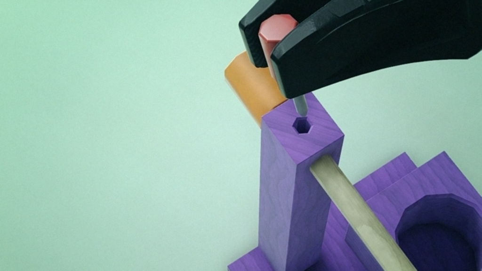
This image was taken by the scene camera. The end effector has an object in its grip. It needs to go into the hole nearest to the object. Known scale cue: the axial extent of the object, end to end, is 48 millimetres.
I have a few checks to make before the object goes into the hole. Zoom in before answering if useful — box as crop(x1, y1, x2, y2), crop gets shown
crop(240, 70, 340, 170)
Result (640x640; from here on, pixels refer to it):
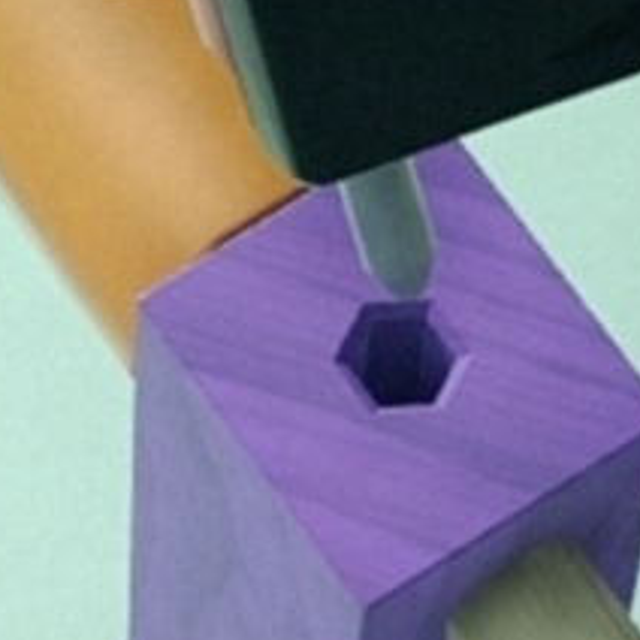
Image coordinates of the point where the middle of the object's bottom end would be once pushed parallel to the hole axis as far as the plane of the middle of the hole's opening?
[402, 354]
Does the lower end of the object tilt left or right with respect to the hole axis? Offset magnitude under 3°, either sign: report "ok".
Right
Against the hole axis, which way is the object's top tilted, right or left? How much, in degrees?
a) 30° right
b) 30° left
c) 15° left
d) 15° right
c
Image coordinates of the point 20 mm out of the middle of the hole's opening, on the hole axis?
[418, 215]
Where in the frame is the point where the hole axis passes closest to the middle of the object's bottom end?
[410, 291]
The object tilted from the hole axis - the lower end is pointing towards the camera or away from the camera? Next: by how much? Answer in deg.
Towards, 14°
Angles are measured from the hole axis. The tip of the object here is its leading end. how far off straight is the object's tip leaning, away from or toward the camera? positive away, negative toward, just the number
-14°
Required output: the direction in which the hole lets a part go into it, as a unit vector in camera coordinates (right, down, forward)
[0.01, 0.39, 0.92]
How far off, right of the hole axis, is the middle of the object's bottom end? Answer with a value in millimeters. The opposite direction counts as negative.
0.0
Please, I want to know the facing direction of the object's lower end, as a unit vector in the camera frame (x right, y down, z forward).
[0.23, 0.60, 0.76]
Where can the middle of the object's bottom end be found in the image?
[409, 288]
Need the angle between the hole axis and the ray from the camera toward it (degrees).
24°
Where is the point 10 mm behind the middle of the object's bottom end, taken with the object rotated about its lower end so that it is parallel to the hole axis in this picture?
[418, 216]
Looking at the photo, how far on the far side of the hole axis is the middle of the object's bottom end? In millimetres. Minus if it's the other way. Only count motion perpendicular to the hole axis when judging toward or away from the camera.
0.2
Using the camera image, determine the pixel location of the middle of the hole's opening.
[402, 358]
